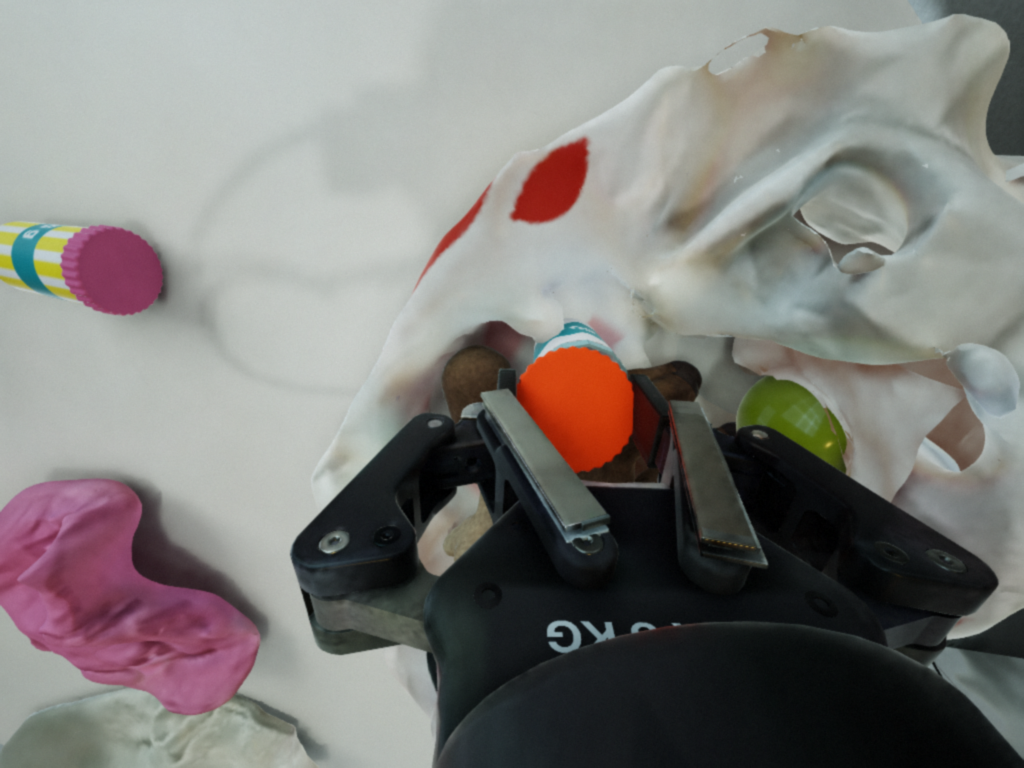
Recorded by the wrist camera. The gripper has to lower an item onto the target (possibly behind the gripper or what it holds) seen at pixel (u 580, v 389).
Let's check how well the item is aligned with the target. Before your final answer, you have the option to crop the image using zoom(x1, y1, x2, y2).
zoom(490, 300, 690, 500)
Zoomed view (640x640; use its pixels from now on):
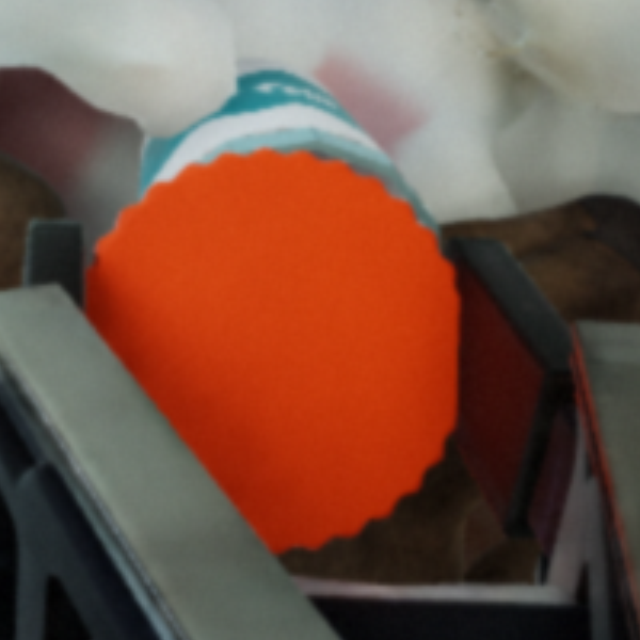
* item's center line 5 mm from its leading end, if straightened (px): x=266, y=367
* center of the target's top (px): x=289, y=286
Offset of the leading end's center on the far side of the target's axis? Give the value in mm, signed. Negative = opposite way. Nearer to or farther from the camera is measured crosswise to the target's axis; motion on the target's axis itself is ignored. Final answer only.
-3.6
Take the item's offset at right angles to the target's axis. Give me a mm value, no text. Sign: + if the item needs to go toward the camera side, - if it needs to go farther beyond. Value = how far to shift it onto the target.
-3.6
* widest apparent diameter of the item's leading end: 392 px
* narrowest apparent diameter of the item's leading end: 385 px
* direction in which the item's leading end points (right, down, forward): [-0.03, 0.02, 1.00]
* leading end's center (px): x=261, y=348
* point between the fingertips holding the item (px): x=257, y=285
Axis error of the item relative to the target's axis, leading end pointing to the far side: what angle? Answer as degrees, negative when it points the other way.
26
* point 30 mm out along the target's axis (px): x=327, y=395
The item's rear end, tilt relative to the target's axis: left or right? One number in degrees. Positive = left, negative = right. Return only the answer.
-10
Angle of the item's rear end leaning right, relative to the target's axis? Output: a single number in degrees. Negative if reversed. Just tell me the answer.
10
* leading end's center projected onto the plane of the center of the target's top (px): x=242, y=277
